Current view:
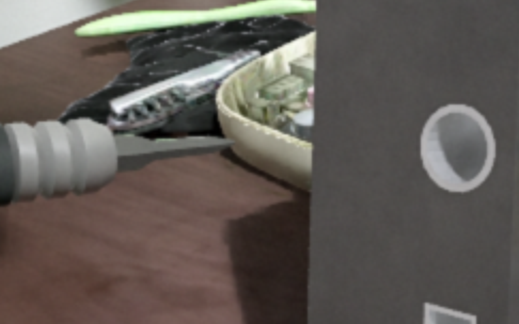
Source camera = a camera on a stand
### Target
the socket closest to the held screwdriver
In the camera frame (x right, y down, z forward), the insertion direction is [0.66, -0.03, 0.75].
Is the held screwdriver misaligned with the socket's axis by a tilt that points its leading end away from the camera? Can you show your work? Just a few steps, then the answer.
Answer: If it were straight, the held screwdriver would be seen about 51° from end-on
It's seen about 61° from end-on
Its tail end leans 61 - 51 = 10° away from the camera, so its leading end points towards the camera
Final answer: No
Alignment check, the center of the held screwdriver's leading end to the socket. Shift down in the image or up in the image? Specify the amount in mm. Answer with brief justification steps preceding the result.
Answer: Leading end at (233, 142), socket at (456, 148)
Gap along the axis ≈ 35.0 mm
Pushed straight in, it lands at (412, 133)
Its miss has a component of 17.4 px up in the image
Scale that way ≈ 6.7 px/mm
Offset = 17.4 / 6.7 = 2.6 mm
Final answer: 2.6 mm down
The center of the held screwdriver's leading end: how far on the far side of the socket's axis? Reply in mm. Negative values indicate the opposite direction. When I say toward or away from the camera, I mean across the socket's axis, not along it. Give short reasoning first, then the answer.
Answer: Leading end at (233, 142), socket at (456, 148)
Gap along the axis ≈ 35.0 mm
Pushed straight in, it lands at (412, 133)
Its miss has a component of 42.3 px away from the camera
Scale that way ≈ 5.54 px/mm
Offset = 42.3 / 5.54 = 7.6 mm
Final answer: 7.6
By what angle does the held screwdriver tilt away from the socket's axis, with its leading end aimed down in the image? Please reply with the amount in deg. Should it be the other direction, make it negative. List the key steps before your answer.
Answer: Leading end at (233, 142)
20 mm back along its center line: (56, 159)
If it were straight, that would be at (70, 150)
The difference has a component of 7.7 px down in the image
At about 10.22 px/mm, that's 7.7 / 10.22 = 0.8 mm
Its tail end leans asin(0.8 / 20) = 2° that way, so its leading end points up in the image
Final answer: -2
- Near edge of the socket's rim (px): (487, 146)
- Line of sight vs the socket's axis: 33°
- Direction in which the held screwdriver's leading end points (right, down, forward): [0.78, -0.07, 0.62]
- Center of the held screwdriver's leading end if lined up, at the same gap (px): (279, 162)
